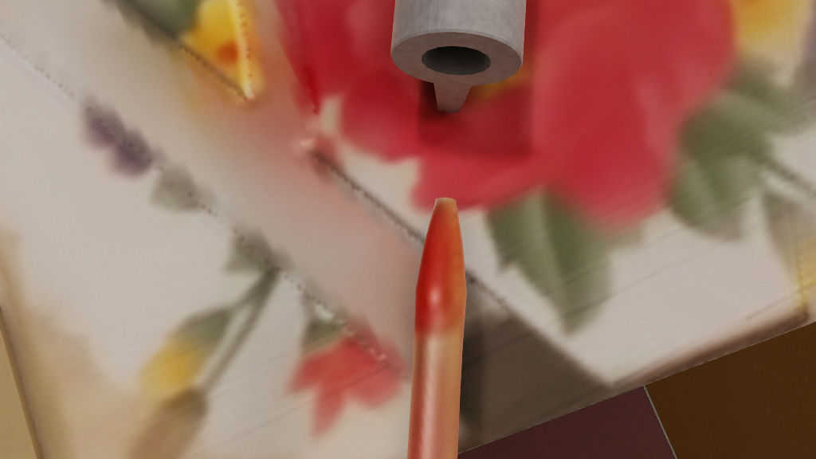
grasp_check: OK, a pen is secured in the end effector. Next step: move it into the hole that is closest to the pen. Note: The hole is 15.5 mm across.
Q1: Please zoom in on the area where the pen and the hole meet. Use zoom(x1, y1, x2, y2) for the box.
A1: zoom(240, 39, 660, 459)
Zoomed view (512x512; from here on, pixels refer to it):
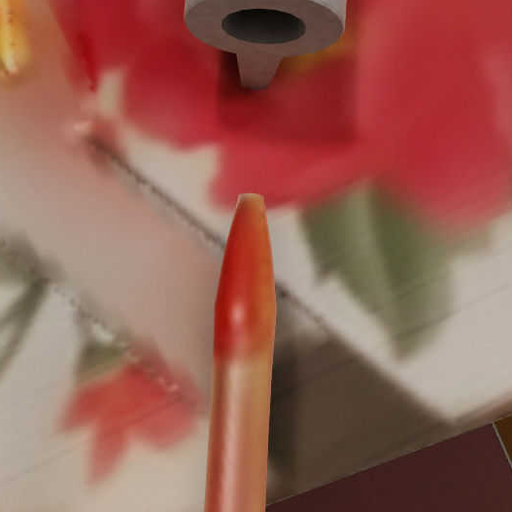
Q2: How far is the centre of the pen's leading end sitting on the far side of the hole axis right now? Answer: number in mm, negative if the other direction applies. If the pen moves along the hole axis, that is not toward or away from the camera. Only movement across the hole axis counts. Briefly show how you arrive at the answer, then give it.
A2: Leading end at [251, 196], hole at [263, 27]
Gap along the axis ≈ 32.8 mm
Pushed straight in, it lands at [264, 21]
Its miss has a component of 6.0 px nearer to the camera
Scale that way ≈ 2.27 px/mm
Offset = 6.0 / 2.27 = 2.6 mm
So: -2.6
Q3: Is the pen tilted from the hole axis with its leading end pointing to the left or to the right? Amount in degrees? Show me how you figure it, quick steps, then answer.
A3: Leading end at [251, 196]
30 mm back along its center line: [242, 369]
If it were straight, that would be at [238, 369]
The difference has a component of 4.1 px to the right
At about 5.97 px/mm, that's 4.1 / 5.97 = 0.7 mm
Its back end leans asin(0.7 / 30) = 1° that way, so its leading end points to the left
So: 1° left
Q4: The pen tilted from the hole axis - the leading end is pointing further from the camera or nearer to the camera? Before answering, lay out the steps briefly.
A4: If it were straight, the pen would be seen about 77° from end-on
It's seen about 74° from end-on
Its back end leans 77 - 74 = 3° nearer to the camera, so its leading end points further from the camera
So: further
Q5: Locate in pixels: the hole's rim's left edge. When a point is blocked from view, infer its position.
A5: [220, 24]
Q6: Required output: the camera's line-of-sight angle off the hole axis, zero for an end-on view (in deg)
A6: 66
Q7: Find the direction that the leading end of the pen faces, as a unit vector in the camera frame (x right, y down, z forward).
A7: [0.06, -0.97, 0.23]
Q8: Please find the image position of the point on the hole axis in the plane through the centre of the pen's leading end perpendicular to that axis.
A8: [250, 200]
